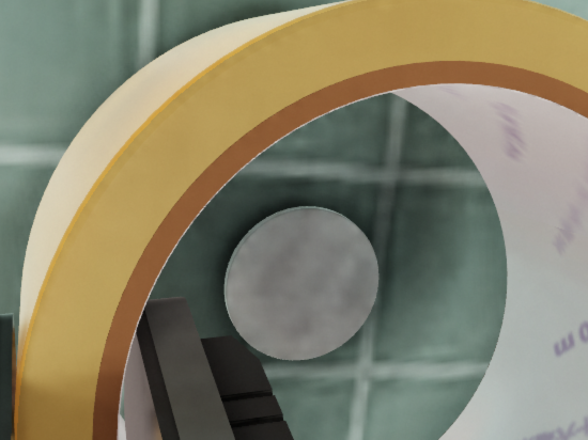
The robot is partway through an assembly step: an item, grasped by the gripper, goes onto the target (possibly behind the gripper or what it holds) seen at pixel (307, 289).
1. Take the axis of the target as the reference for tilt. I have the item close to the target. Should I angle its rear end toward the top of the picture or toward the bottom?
Bottom
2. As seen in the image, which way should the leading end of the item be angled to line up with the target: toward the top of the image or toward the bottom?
top
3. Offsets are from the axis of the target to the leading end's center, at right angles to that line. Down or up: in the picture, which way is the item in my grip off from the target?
up
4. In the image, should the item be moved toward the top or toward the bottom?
Bottom
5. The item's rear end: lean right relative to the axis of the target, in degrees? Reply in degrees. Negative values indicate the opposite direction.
-1
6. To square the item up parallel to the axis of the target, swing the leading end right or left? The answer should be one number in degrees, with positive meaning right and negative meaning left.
-1
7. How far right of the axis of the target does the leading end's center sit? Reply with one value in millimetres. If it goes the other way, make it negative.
-2.0
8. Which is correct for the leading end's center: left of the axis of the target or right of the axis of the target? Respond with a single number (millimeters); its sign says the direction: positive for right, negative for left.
-2.0
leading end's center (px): (309, 293)
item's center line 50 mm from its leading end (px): (431, 397)
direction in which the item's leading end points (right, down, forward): [-0.24, -0.08, 0.97]
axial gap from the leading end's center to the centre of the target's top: 7.1 mm
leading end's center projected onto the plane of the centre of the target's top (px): (297, 278)
